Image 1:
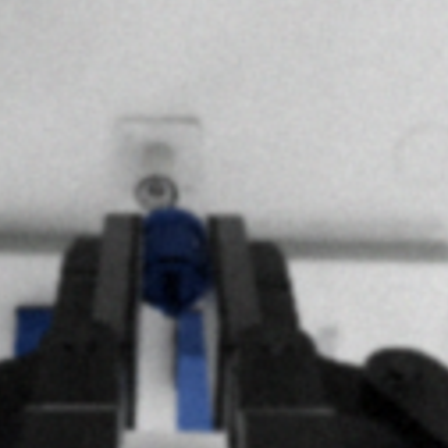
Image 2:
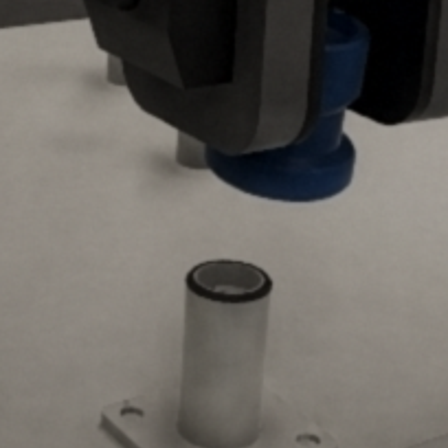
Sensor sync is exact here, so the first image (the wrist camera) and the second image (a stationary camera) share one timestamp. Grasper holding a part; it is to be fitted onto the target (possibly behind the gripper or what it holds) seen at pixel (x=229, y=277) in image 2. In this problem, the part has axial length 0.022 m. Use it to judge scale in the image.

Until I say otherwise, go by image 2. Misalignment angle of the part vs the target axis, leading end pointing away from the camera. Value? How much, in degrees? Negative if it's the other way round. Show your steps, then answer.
If it were straight, the part would be seen about 69° from end-on
It's seen about 66° from end-on
Its tail end leans 69 - 66 = 3° towards the camera, so its leading end points away from the camera
Final answer: 3
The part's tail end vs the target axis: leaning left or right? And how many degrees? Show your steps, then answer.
Leading end at [277, 169]
10 mm back along its center line: [292, 70]
If it were straight, that would be at [284, 67]
The difference has a component of 7.7 px right
At about 10.63 px/mm, that's 7.7 / 10.63 = 0.7 mm
Its tail end leans asin(0.7 / 10) = 4° that way, so its leading end points left
Final answer: right, 4°
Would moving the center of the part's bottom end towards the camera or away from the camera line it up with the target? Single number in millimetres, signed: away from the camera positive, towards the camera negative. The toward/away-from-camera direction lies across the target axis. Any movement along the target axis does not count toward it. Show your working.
Image 2: leading end at [277, 169], target at [229, 277]
Image 1: leading end at [170, 236], target at [156, 195]
Let g be the gap along the axis, d the offset away from image 2's camera, and s the offset to the right in image 2
s ≈ 3.9 mm
In image 2 it looks 10.2 mm out along the axis: 0.91 g + 0.42 d - 0.01 s = 10.2
In image 1 it looks 7.7 mm out along the axis: 0.49 g - 0.7 d + 0.52 s = 7.7
Solving: g = 11.3 mm, d = -0.2 mm
Final answer: 0.2
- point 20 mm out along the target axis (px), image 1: [154, 248]
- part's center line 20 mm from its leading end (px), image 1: [171, 303]
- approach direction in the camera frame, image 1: [0.02, -0.56, 0.83]
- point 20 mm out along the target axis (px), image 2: [242, 76]
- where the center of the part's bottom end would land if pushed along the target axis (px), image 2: [269, 281]
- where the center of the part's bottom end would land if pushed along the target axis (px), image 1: [171, 206]
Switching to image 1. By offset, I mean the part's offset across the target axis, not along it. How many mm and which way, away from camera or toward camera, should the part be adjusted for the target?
2.5 mm toward the camera.
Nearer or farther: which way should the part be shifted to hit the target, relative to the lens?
Nearer
